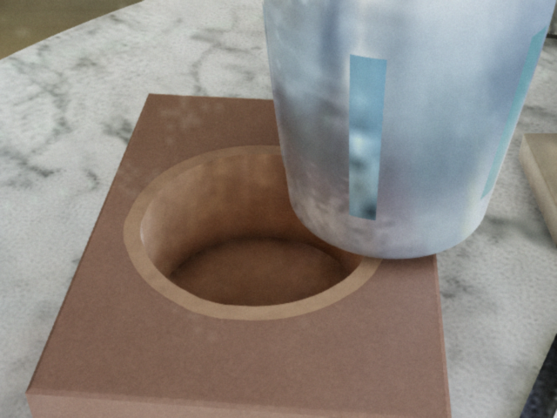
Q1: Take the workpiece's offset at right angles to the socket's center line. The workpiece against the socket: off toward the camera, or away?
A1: away

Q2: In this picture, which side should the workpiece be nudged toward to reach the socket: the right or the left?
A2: It should be nudged toward the left.
